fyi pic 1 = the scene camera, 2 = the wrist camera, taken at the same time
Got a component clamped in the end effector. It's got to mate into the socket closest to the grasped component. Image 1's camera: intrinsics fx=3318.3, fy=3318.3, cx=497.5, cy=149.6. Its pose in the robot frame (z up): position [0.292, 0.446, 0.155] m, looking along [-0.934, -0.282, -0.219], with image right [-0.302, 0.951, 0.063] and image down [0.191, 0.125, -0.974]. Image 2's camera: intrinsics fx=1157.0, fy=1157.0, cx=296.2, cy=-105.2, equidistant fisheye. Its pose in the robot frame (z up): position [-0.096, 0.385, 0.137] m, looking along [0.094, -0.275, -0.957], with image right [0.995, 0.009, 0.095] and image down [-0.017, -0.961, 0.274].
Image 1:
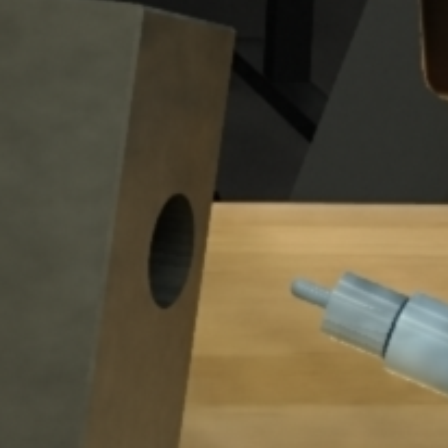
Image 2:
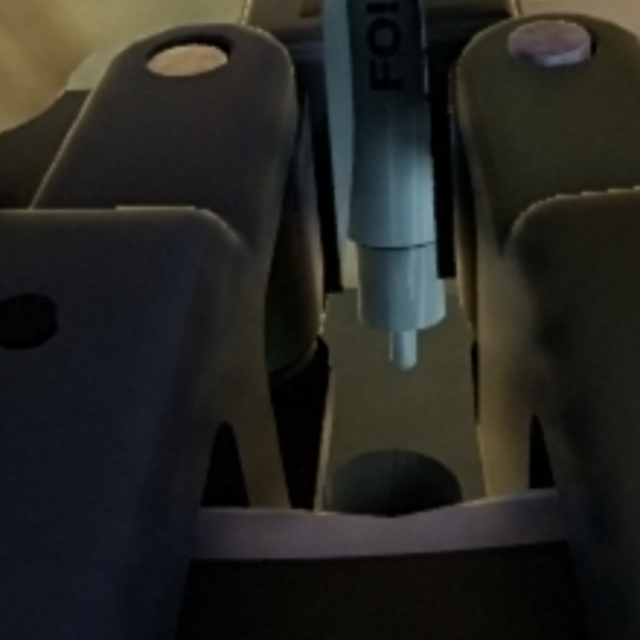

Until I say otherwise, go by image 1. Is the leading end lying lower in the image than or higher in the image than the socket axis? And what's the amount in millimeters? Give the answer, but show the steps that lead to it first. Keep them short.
Leading end at (291, 284), socket at (171, 251)
Gap along the axis ≈ 16.1 mm
Pushed straight in, it lands at (169, 266)
Its miss has a component of 16.0 px down in the image
Scale that way ≈ 8.11 px/mm
Offset = 16.0 / 8.11 = 2.0 mm
So: 2.0 mm lower
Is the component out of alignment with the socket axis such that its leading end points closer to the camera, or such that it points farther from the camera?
closer
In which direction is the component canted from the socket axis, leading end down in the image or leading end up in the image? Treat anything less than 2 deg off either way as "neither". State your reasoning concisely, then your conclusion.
Leading end at (291, 284)
10 mm back along its center line: (365, 315)
If it were straight, that would be at (368, 295)
The difference has a component of 20.2 px down in the image
At about 8.24 px/mm, that's 20.2 / 8.24 = 2.5 mm
Its back end leans asin(2.5 / 10) = 14° that way, so its leading end points up in the image
So: up
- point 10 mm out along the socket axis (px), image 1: (247, 261)
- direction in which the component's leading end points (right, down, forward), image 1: [-0.91, -0.37, 0.17]
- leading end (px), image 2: (404, 369)
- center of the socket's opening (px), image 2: (394, 494)
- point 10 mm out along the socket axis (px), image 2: (399, 426)
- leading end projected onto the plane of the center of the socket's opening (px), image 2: (395, 481)
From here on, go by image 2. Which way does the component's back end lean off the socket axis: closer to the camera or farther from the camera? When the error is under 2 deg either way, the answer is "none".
farther
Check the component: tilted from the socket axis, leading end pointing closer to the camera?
yes
